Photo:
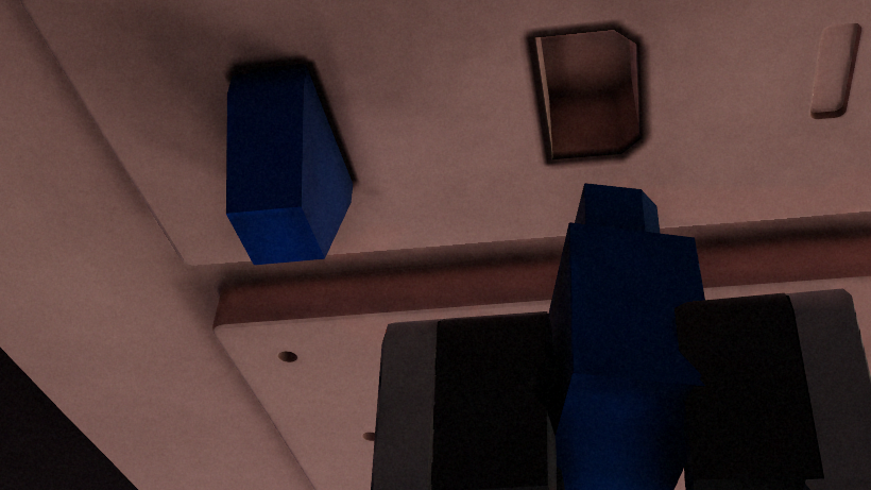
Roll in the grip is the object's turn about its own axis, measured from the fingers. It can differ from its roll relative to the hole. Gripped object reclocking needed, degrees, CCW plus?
+15.5°
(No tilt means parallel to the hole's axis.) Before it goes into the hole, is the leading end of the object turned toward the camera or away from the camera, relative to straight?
away
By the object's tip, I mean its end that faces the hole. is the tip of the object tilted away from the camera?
yes
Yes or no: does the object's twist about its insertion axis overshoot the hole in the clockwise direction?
Yes
